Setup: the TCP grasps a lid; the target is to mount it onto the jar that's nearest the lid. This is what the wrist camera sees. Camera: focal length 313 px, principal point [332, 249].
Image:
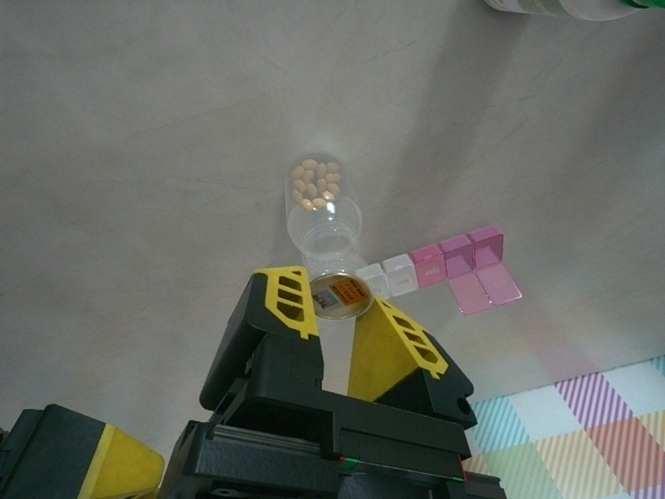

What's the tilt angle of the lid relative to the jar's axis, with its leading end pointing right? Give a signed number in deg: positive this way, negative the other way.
+5.9

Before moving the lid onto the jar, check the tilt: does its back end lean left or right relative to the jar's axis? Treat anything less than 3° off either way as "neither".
left

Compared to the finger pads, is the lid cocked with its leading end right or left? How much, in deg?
1.4° left
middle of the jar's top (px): [331, 256]
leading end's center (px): [335, 277]
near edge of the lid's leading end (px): [330, 250]
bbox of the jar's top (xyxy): [302, 233, 359, 277]
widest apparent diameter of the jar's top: 58 px
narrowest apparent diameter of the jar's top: 43 px
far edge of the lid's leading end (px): [340, 301]
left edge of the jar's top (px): [303, 262]
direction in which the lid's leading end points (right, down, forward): [-0.03, -0.64, 0.77]
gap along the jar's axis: 15.8 mm
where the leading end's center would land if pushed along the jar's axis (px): [332, 258]
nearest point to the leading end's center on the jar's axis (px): [335, 275]
